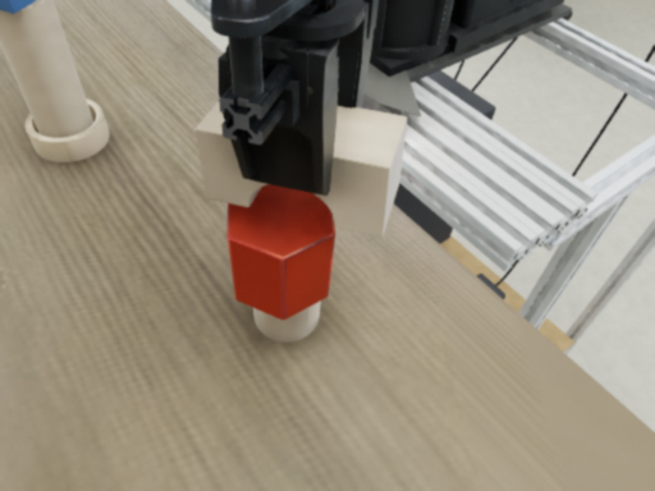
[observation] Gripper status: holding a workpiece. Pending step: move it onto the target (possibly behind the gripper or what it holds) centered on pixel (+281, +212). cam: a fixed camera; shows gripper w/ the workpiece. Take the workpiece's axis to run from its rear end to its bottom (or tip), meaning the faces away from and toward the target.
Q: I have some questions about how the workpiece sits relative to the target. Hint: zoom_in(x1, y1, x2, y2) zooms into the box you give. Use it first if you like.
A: zoom_in(220, 80, 480, 340)
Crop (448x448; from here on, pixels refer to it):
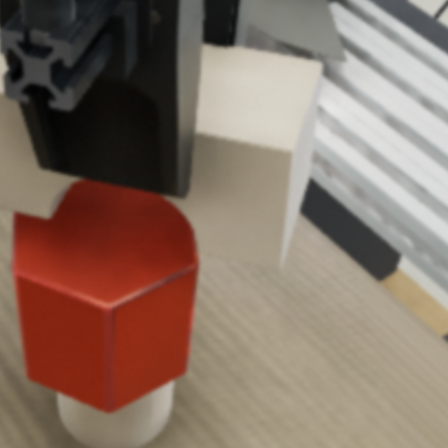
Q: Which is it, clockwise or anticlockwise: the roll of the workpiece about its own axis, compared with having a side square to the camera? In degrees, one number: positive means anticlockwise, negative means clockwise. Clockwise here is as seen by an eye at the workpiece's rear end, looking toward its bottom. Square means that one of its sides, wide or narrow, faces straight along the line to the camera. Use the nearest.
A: -18
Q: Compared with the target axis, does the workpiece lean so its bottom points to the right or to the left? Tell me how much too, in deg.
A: Right, 1°
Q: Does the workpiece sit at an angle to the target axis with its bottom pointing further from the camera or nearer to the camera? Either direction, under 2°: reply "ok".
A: Nearer
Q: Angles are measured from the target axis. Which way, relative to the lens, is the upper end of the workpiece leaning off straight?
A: Away from the lens
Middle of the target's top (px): (105, 227)
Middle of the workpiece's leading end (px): (146, 191)
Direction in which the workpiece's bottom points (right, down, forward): [-0.04, 0.70, 0.71]
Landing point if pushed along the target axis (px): (144, 225)
